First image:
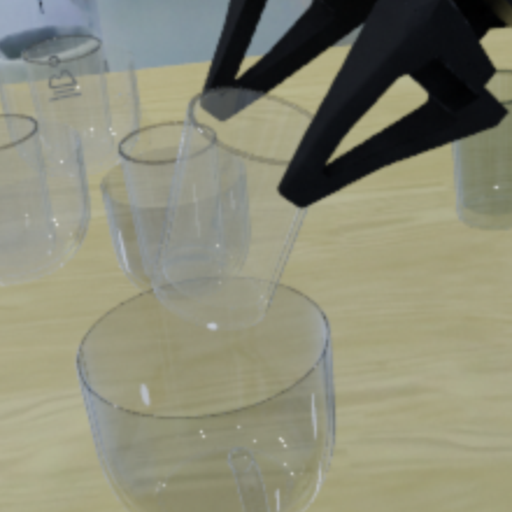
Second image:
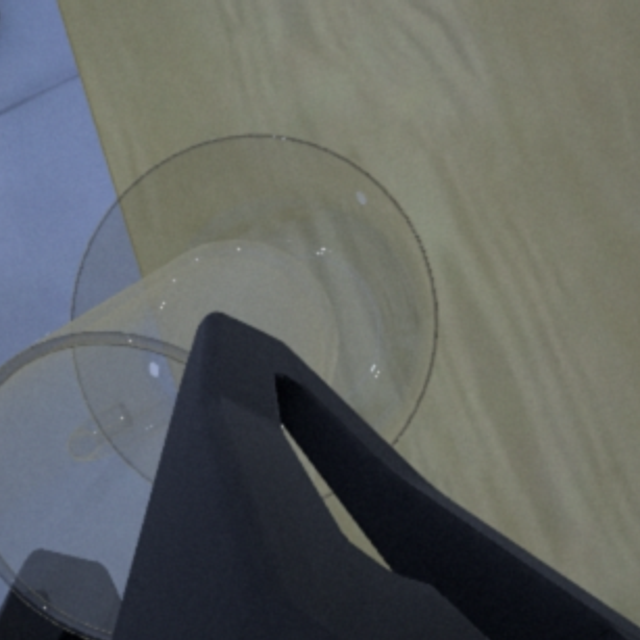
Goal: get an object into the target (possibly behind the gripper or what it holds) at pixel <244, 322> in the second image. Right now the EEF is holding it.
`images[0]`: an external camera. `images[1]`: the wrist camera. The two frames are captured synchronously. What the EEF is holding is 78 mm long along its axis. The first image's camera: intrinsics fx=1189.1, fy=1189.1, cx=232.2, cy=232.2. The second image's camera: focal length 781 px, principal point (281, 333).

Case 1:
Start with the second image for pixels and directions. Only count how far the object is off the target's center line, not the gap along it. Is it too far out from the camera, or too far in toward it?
Too far in toward the camera, 5.2 mm.

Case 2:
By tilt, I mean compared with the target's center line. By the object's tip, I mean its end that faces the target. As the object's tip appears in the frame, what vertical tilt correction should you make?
Tip tilted down

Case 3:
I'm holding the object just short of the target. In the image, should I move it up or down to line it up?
up

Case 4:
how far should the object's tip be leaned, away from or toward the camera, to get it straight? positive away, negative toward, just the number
-6°

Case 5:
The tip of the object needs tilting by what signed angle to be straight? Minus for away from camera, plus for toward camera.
+6°
